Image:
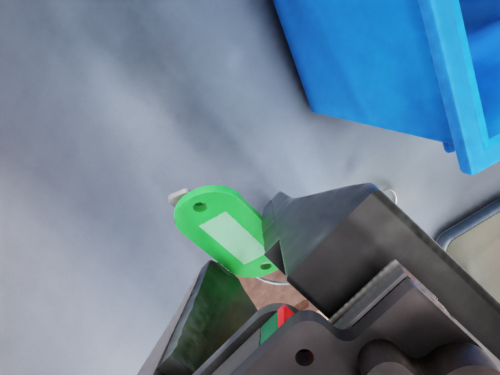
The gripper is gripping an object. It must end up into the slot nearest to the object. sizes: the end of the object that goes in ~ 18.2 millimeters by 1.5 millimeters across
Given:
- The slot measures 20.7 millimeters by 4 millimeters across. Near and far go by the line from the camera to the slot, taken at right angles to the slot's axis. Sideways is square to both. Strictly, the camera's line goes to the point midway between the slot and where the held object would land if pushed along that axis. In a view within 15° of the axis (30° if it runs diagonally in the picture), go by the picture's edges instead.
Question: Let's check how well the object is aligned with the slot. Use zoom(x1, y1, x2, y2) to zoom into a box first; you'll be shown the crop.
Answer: zoom(180, 155, 400, 375)
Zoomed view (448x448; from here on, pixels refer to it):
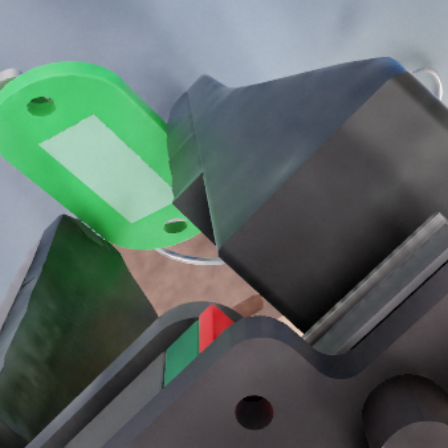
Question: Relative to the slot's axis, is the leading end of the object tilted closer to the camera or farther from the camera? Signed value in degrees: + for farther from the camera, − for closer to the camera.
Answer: -1
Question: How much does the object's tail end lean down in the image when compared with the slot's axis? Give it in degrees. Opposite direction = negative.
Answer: +1
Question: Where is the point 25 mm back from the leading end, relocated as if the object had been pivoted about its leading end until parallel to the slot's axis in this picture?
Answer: [151, 198]
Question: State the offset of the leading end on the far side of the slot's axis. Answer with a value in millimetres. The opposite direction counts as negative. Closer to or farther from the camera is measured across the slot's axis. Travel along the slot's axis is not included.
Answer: -2.6
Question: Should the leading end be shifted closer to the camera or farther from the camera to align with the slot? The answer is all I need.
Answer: farther
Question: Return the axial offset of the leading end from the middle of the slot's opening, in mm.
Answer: 14.3
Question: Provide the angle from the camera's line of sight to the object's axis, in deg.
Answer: 39
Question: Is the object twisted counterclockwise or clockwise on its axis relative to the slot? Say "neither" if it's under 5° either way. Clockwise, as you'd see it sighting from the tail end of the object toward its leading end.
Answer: clockwise
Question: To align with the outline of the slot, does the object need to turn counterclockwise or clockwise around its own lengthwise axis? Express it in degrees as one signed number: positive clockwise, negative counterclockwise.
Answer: -24
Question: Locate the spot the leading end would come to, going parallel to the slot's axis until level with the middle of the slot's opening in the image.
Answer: [257, 293]
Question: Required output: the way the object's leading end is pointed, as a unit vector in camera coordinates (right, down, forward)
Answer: [0.54, 0.54, 0.65]
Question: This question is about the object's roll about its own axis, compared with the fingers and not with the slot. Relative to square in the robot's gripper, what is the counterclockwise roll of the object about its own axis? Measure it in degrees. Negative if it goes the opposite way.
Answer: -35
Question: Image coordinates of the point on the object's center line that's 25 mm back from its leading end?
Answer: [147, 200]
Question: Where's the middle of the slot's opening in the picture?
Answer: [217, 326]
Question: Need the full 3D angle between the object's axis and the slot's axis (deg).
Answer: 1
